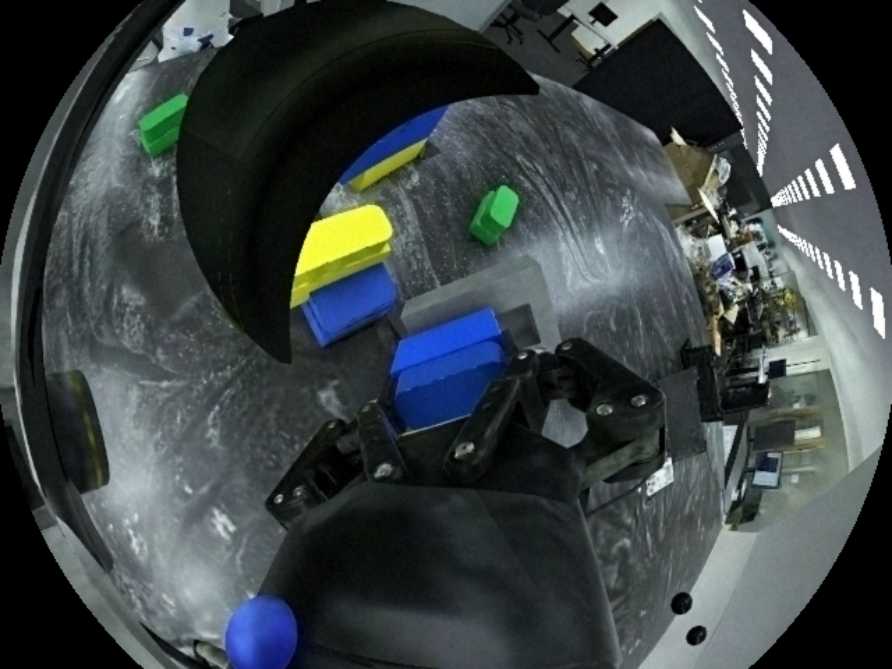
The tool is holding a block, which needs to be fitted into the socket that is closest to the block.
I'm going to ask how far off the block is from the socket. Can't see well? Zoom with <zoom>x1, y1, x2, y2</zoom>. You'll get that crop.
<zoom>290, 170, 630, 510</zoom>
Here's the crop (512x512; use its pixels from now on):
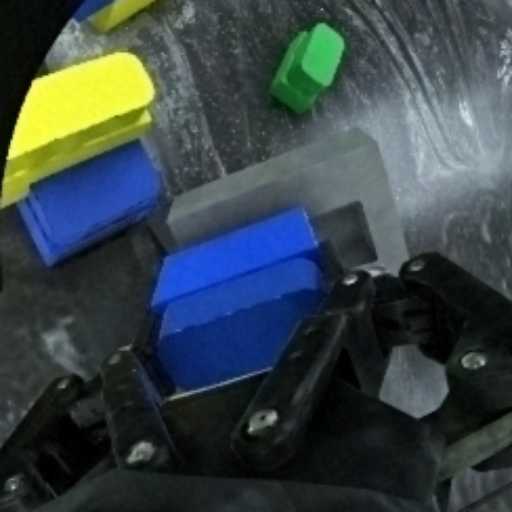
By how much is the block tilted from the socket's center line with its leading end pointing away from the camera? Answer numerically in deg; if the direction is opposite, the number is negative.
+1
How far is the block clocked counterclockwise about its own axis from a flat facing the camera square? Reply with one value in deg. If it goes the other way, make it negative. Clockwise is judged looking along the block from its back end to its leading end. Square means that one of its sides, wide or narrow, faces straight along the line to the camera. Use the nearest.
+19
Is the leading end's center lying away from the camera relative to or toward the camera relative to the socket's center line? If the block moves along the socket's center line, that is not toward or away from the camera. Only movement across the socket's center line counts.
Toward
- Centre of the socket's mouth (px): (304, 255)
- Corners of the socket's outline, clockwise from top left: (224, 250), (360, 199), (378, 260), (251, 307)
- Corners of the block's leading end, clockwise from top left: (163, 257), (302, 205), (325, 268), (193, 314)
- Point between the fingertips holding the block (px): (246, 287)
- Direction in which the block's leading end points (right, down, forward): [0.00, -0.43, 0.90]
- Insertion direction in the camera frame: [-0.02, -0.43, 0.90]
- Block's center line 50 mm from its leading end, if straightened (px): (250, 331)
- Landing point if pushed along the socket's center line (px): (244, 254)
